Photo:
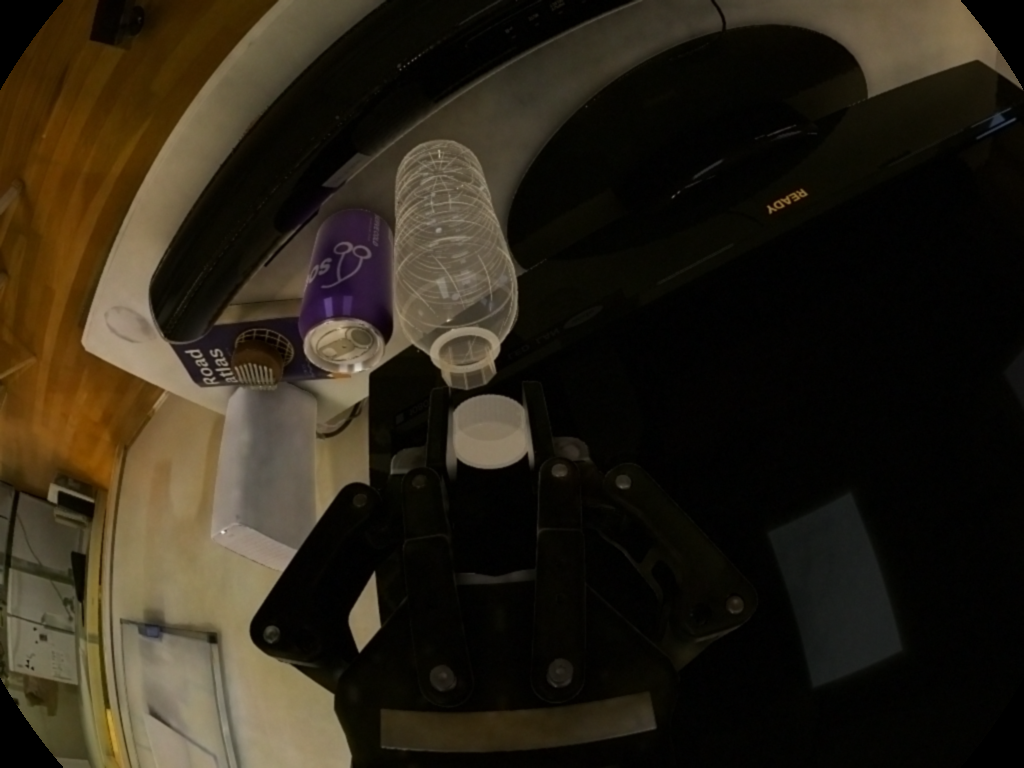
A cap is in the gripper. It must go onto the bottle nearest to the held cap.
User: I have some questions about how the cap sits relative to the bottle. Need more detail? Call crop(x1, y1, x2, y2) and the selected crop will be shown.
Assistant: crop(370, 320, 570, 520)
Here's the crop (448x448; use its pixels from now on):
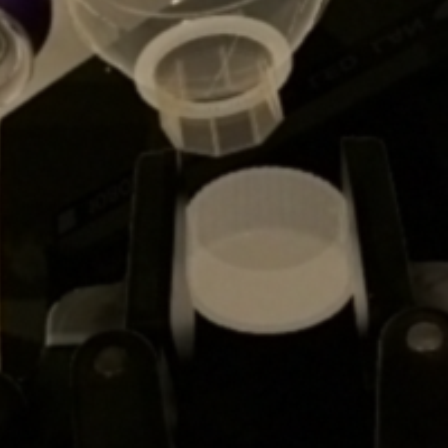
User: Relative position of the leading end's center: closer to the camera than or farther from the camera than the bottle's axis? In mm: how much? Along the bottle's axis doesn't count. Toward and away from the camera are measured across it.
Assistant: 6.5 mm closer
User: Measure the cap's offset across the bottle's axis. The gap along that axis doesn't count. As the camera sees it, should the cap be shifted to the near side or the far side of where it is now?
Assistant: the far side
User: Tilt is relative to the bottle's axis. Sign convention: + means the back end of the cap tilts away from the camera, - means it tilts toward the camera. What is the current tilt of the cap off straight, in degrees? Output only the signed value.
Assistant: -14
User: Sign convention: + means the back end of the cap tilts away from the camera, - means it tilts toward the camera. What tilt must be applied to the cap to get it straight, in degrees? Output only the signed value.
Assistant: +14
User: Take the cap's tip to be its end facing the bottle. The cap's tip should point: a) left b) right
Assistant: a
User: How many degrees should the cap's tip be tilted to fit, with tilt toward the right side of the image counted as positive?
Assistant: -7°
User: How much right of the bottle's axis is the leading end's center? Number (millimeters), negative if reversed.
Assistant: 4.6
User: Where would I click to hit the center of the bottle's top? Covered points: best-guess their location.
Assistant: [223, 122]
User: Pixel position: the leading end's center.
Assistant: [267, 225]
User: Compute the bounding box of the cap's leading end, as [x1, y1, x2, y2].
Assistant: [183, 165, 351, 276]
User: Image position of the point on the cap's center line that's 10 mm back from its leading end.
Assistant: [269, 270]
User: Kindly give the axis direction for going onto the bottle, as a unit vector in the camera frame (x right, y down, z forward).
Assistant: [-0.20, -0.83, 0.52]
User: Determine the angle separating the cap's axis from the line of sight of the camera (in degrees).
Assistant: 49
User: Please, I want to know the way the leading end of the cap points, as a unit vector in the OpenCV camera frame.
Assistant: [-0.07, -0.69, 0.72]
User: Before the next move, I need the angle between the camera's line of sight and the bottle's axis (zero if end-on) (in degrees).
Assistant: 56
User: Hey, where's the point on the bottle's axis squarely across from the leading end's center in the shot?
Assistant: [245, 246]
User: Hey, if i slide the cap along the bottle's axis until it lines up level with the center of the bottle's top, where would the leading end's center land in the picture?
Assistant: [243, 99]
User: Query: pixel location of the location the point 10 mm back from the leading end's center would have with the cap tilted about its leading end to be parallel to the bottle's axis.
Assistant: [277, 277]
